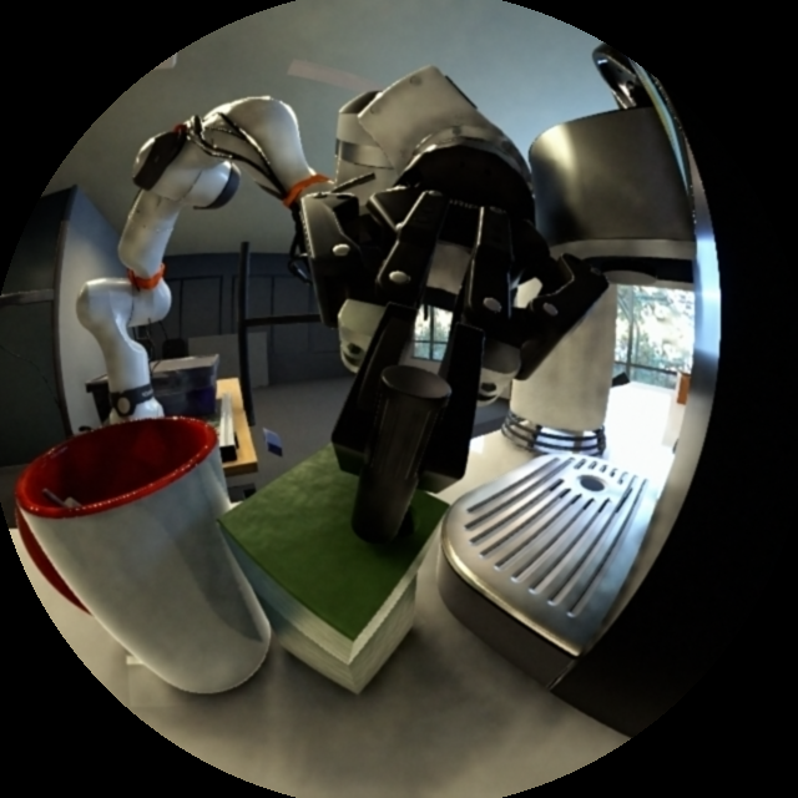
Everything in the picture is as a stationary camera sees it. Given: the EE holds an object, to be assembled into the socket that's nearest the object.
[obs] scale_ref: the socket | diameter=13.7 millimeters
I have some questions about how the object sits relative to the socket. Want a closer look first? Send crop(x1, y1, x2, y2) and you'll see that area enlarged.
crop(260, 350, 510, 600)
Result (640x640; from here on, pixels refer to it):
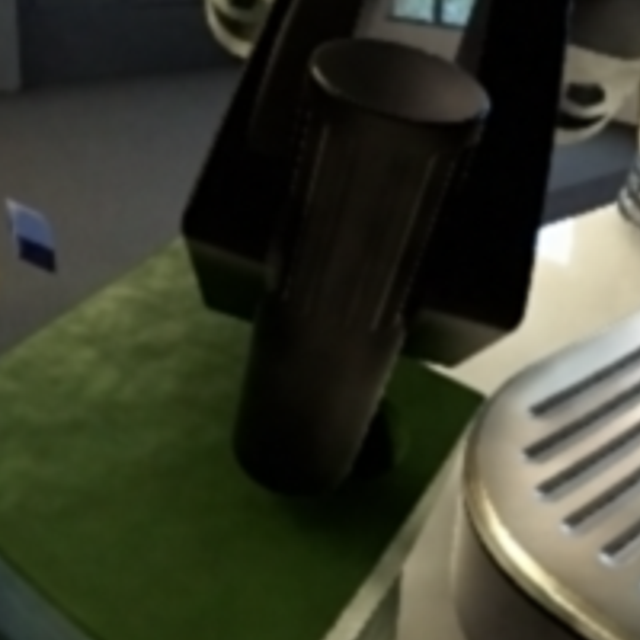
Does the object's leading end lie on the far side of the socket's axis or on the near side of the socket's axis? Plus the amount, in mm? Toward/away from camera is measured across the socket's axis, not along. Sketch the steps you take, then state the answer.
Leading end at (292, 446), socket at (347, 429)
Gap along the axis ≈ 3.3 mm
Pushed straight in, it lands at (289, 463)
Its miss has a component of 46.2 px to the near side
Scale that way ≈ 7.28 px/mm
Offset = 46.2 / 7.28 = 6.3 mm
Final answer: 6.3 mm to the near side
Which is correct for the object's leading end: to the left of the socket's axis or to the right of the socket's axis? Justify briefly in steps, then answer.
Leading end at (292, 446), socket at (347, 429)
Gap along the axis ≈ 3.3 mm
Pushed straight in, it lands at (289, 463)
Its miss has a component of 48.9 px left
Scale that way ≈ 9.32 px/mm
Offset = 48.9 / 9.32 = 5.2 mm
Final answer: Left
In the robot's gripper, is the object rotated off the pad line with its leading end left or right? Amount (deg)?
0 degrees
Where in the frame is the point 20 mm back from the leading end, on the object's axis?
(333, 311)
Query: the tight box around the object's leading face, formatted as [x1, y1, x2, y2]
[231, 398, 353, 497]
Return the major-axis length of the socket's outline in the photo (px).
124
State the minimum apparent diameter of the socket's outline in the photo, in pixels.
95
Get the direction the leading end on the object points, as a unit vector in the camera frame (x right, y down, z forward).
[-0.22, 0.85, 0.48]
